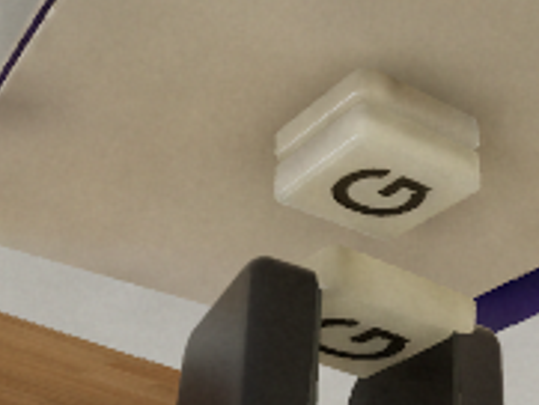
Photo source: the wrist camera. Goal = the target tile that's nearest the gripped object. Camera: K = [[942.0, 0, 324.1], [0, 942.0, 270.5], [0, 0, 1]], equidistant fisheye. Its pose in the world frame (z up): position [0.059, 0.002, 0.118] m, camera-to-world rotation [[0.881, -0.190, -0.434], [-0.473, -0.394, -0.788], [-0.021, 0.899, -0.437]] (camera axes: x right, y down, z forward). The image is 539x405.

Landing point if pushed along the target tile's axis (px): [358, 167]
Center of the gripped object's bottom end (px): [357, 299]

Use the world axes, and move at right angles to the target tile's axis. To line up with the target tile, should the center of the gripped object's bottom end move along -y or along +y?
-y

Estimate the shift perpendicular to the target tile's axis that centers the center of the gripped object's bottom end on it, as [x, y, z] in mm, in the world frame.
[-0.9, -6.9, 0.0]

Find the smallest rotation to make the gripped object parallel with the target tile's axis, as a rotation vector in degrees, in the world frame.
[2, 4, 0]
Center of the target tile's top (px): [377, 195]

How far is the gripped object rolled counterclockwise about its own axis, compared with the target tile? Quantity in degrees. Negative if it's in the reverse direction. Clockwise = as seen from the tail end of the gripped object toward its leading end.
2.5
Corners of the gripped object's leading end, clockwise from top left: [238, 297], [333, 239], [482, 300], [376, 345]

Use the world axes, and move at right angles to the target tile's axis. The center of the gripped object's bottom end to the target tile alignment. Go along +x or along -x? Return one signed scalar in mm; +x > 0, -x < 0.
-0.9

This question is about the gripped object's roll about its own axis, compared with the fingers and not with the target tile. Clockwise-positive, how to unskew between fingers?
-6.3°

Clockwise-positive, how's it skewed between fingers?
+6.3°

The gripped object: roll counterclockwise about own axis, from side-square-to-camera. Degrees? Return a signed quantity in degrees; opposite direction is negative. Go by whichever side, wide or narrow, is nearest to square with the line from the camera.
-32.9

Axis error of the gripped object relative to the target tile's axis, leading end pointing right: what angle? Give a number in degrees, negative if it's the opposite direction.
4.9
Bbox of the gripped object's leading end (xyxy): [238, 239, 482, 345]

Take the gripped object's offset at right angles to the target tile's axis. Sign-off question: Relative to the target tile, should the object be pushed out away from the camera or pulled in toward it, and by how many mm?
Out away from the camera, 6.6 mm

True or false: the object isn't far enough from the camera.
True
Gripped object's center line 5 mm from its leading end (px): [353, 341]
